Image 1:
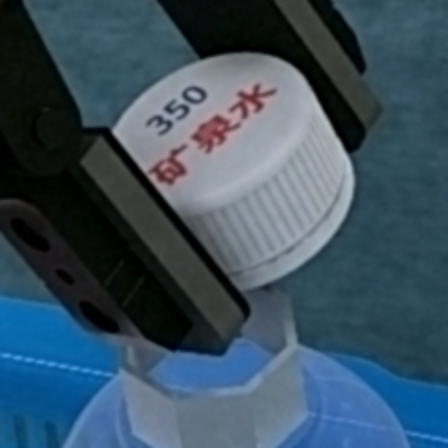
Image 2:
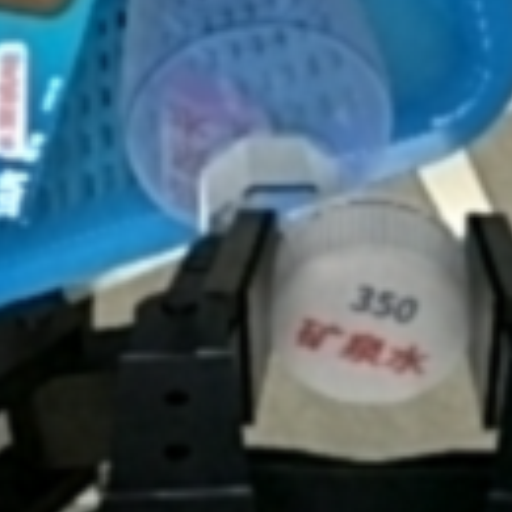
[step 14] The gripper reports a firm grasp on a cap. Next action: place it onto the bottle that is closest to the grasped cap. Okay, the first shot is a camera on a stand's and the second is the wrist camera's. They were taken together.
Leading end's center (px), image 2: (370, 271)
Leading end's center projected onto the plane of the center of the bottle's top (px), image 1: (257, 267)
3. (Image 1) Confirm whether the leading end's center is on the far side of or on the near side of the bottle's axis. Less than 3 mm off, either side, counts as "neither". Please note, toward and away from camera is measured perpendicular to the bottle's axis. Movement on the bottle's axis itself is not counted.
Far side
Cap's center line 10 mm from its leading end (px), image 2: (370, 307)
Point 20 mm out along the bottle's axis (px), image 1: (186, 221)
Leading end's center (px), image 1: (248, 207)
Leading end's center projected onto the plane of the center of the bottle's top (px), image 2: (357, 226)
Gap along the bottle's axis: 11 mm
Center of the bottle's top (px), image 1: (205, 330)
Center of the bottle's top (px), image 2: (277, 238)
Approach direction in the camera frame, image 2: [-0.19, -0.60, 0.78]
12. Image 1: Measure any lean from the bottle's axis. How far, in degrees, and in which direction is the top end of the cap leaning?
16° to the left
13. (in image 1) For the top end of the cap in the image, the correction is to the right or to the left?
right
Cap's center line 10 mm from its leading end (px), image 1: (221, 159)
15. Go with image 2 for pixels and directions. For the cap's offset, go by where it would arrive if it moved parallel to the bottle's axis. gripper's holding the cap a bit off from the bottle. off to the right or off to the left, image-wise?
to the right
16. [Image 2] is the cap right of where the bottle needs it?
yes
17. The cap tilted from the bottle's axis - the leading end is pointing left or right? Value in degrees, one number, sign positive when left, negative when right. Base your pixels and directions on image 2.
-10
